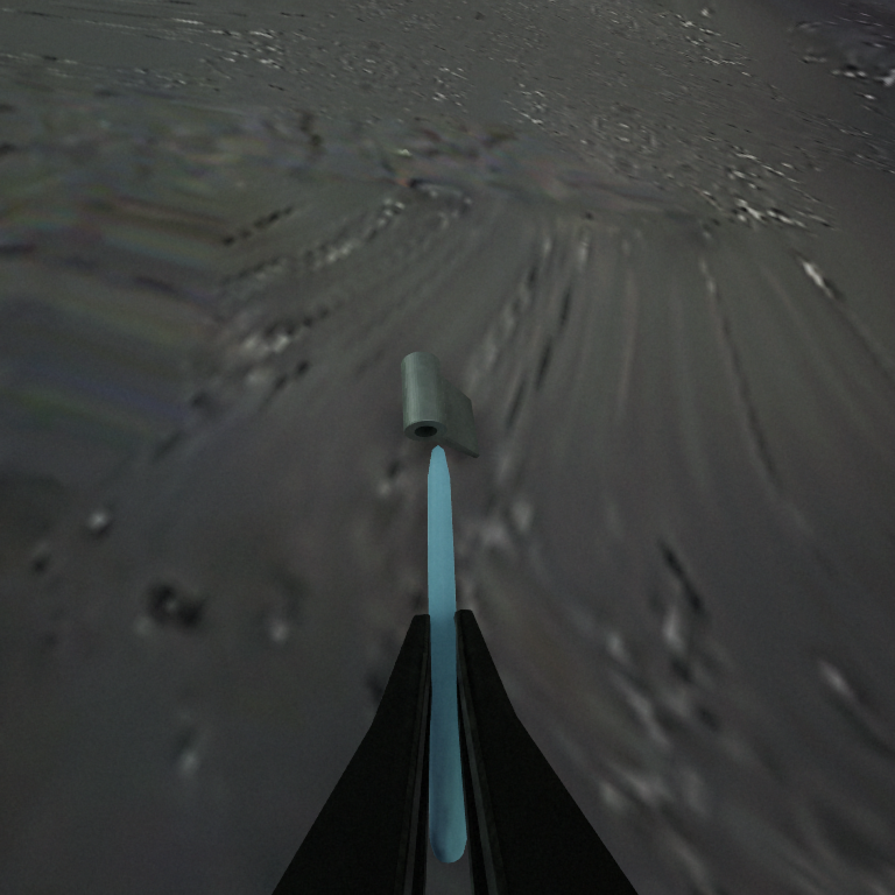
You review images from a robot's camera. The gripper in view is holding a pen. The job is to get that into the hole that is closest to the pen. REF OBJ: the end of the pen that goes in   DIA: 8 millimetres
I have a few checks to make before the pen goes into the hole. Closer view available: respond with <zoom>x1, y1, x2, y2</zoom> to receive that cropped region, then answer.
<zoom>390, 400, 510, 520</zoom>
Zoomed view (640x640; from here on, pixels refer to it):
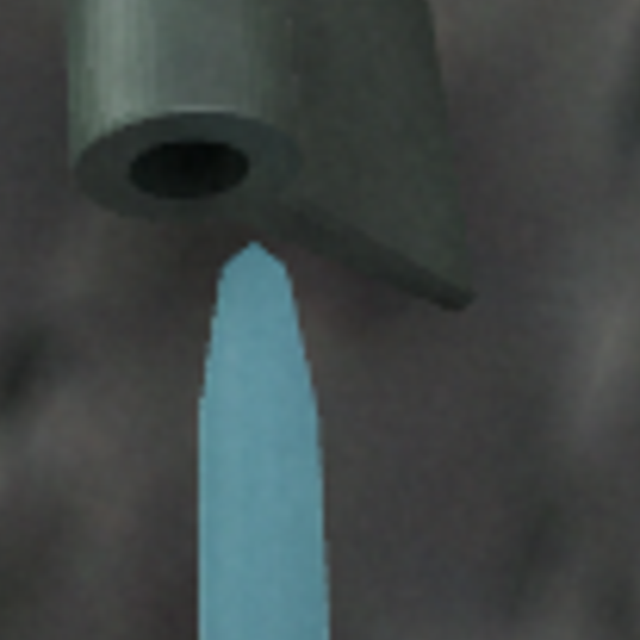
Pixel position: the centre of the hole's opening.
[188, 170]
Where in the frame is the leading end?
[253, 241]
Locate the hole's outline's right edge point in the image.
[250, 165]
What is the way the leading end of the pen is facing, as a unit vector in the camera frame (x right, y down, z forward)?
[-0.04, -0.93, 0.37]
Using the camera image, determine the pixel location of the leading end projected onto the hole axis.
[193, 236]
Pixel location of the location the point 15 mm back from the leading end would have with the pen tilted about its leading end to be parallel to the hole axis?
[271, 443]
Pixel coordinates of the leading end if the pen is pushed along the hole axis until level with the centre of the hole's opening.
[247, 176]
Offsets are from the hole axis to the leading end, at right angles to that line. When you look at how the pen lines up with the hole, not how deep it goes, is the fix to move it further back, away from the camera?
No
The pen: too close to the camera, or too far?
Too far
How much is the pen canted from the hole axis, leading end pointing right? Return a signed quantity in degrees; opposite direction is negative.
3
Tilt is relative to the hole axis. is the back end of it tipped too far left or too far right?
left
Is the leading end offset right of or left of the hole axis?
Right
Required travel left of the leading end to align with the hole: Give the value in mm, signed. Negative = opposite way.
4.1
